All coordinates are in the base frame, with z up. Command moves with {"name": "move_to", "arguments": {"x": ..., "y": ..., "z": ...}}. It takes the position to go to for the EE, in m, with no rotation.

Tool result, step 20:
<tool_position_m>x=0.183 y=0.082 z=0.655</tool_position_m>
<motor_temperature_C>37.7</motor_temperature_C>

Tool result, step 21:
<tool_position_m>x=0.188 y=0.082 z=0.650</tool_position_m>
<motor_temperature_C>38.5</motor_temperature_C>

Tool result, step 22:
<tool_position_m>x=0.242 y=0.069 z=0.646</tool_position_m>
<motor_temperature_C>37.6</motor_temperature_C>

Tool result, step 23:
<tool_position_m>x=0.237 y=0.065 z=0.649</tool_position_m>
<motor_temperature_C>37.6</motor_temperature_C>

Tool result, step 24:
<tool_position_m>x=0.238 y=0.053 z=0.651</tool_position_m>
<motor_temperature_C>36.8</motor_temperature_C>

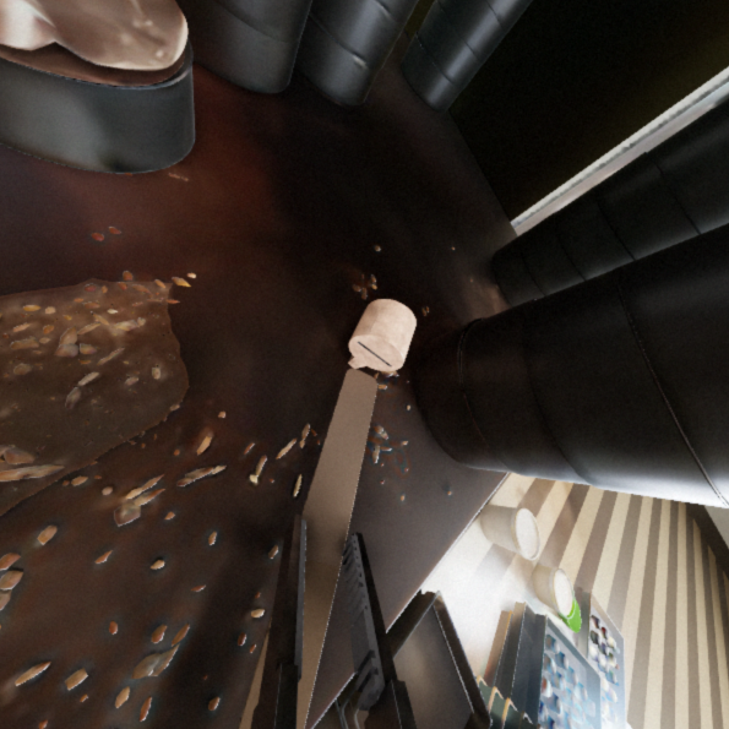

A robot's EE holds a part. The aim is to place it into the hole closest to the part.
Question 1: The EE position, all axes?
x=0.238 y=0.053 z=0.651
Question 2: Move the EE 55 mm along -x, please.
{"name": "move_to", "arguments": {"x": 0.183, "y": 0.053, "z": 0.651}}
